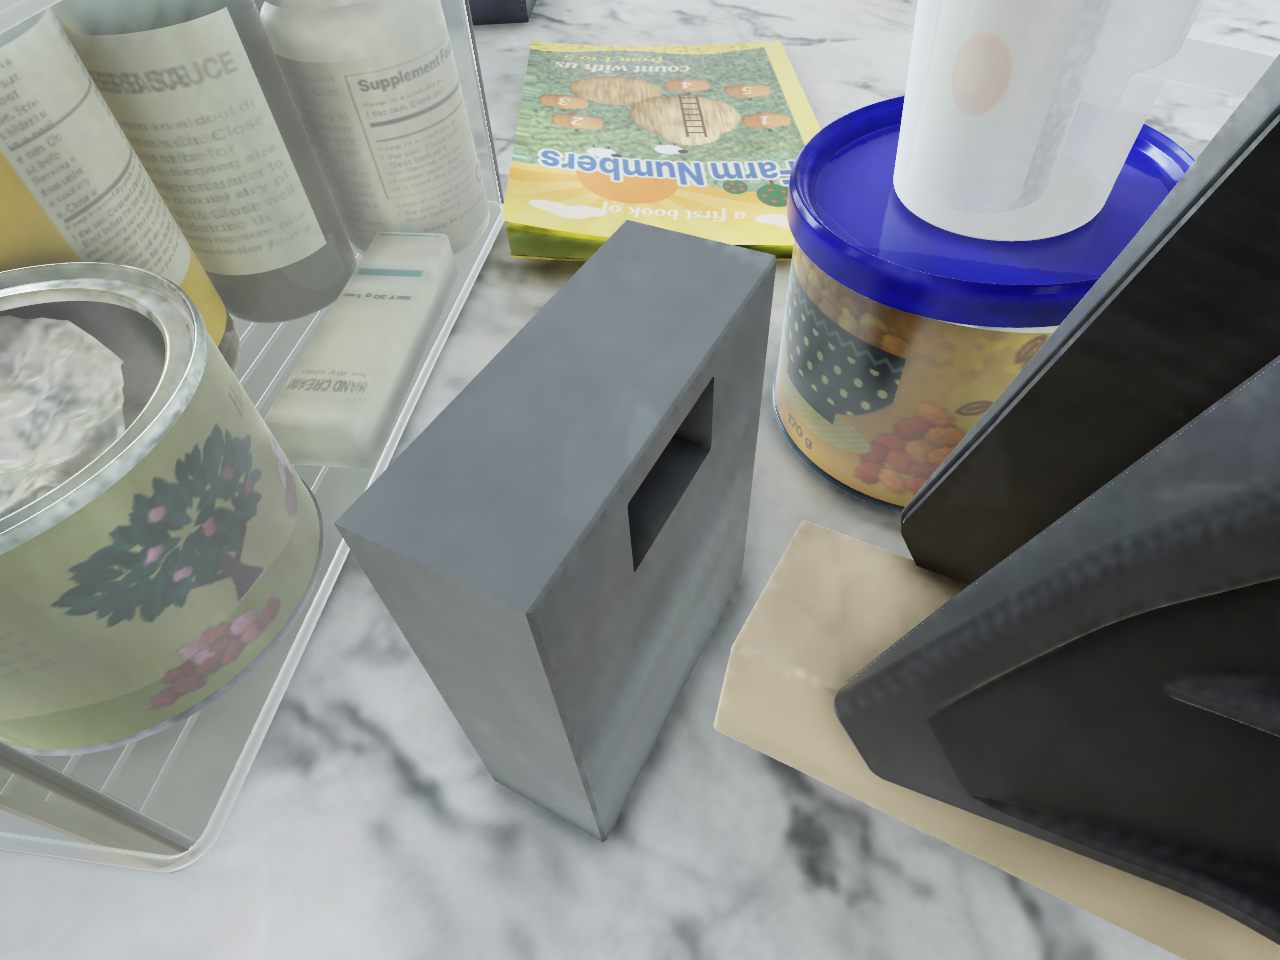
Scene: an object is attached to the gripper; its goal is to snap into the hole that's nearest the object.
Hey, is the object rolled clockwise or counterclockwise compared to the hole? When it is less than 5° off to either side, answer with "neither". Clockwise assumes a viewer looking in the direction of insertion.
clockwise

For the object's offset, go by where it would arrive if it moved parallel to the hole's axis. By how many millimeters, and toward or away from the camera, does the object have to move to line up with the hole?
6 mm away from the camera.

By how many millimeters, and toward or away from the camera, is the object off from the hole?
6 mm toward the camera.

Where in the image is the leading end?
(759, 617)

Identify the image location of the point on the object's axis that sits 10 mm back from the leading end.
(839, 651)

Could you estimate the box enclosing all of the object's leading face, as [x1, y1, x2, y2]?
[711, 517, 802, 729]

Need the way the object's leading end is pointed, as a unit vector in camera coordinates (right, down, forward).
[-0.88, -0.33, 0.33]

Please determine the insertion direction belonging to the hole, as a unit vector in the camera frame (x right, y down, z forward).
[-0.88, -0.33, 0.33]

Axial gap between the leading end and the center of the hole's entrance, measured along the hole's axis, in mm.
18 mm

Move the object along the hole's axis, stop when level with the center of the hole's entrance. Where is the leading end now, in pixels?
(626, 561)

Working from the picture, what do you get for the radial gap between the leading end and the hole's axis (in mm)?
15

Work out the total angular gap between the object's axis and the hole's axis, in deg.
0.2
